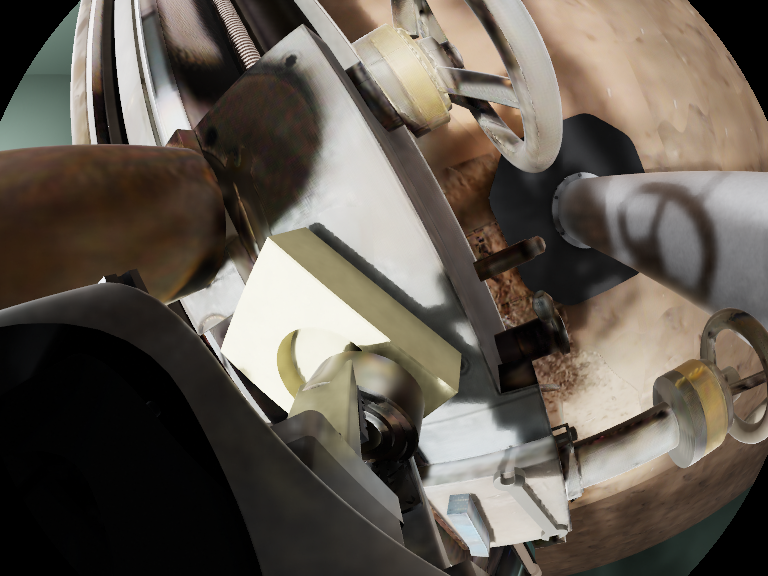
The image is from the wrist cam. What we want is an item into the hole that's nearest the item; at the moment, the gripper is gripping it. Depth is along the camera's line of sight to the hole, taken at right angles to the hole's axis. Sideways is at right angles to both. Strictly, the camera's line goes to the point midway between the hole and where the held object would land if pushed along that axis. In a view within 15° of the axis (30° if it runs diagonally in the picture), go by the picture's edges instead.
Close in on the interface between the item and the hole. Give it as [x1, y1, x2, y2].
[250, 230, 570, 550]
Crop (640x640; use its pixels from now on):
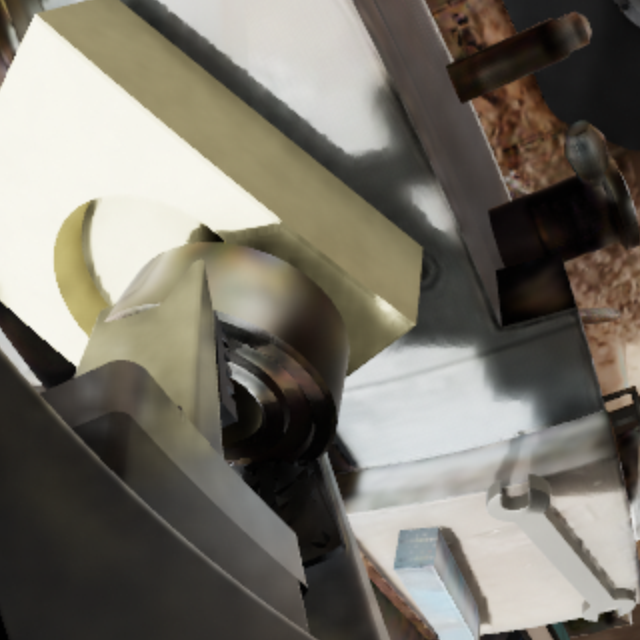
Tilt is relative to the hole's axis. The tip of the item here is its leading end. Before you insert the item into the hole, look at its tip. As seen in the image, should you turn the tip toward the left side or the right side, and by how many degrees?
The right side, 3 degrees
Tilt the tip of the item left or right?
Right
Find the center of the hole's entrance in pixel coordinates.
[151, 300]
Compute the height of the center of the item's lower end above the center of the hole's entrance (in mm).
3 mm
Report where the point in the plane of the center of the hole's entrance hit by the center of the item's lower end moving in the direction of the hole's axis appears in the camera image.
[238, 328]
